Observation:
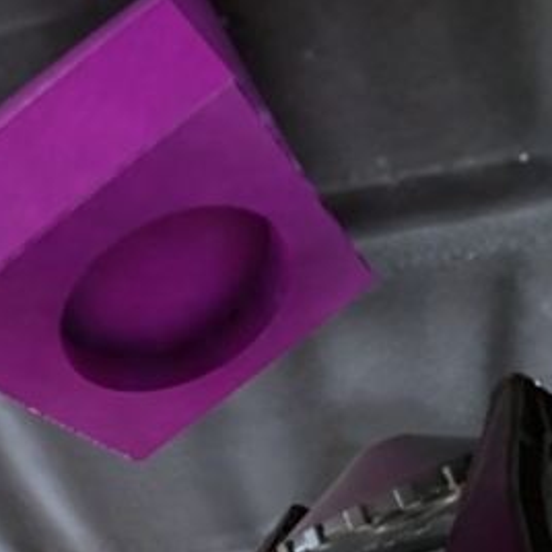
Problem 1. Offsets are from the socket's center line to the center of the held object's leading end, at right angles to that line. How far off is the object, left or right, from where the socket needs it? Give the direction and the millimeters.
16.6 mm right
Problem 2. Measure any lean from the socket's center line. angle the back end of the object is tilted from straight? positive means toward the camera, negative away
-12°
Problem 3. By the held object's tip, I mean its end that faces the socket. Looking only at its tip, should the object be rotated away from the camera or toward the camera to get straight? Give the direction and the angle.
Away from the camera, 12°
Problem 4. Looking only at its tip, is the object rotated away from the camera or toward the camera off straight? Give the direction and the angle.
Toward the camera, 12°
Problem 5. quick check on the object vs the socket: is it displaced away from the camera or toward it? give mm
away from the camera, 27.4 mm
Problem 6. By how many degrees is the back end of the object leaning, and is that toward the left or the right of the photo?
11°, toward the left.
